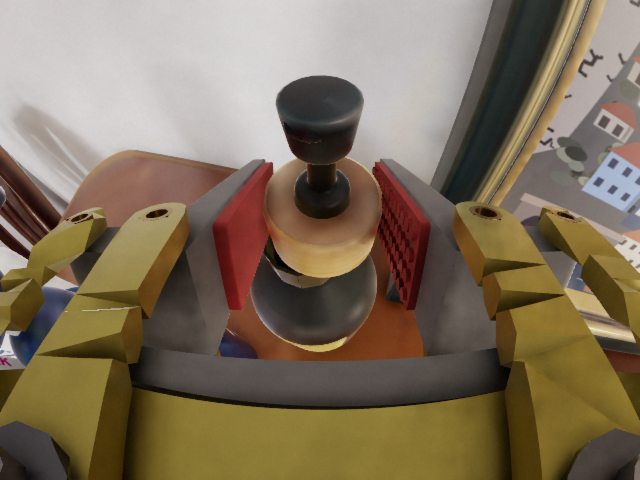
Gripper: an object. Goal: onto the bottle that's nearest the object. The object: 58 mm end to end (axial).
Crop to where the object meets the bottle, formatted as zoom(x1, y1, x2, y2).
zoom(180, 80, 460, 360)
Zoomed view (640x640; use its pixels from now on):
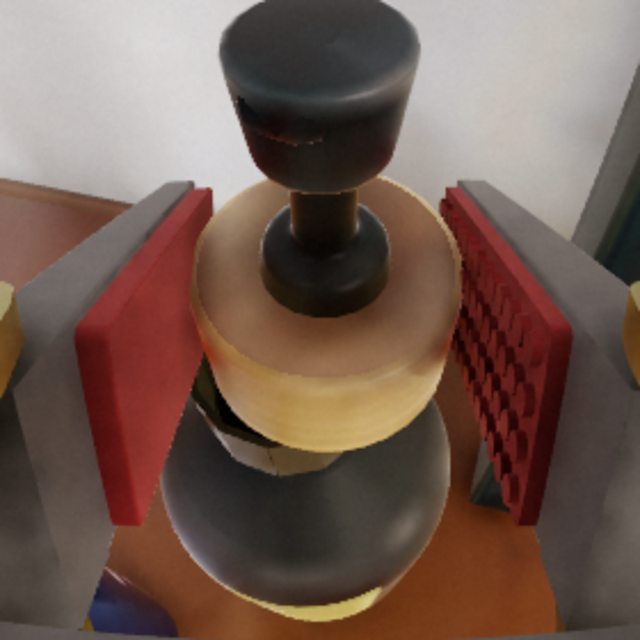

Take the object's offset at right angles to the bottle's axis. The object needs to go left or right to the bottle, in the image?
Left

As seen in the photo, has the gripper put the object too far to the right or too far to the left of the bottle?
It has put it too far to the right.

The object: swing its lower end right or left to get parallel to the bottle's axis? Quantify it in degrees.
2° right

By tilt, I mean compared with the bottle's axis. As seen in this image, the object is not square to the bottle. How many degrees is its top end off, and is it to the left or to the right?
2 degrees, to the right

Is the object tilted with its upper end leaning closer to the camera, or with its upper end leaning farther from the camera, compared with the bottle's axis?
farther

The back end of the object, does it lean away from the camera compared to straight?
Yes

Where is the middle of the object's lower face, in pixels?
(327, 345)

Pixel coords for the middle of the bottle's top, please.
(278, 355)

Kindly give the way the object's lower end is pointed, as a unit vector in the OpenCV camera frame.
[0.02, 0.47, 0.88]

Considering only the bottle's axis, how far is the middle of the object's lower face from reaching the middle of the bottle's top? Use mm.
3.4 mm

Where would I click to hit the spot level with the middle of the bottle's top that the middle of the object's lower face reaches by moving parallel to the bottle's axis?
(328, 354)

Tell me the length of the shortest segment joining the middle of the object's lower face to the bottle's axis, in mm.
8.2
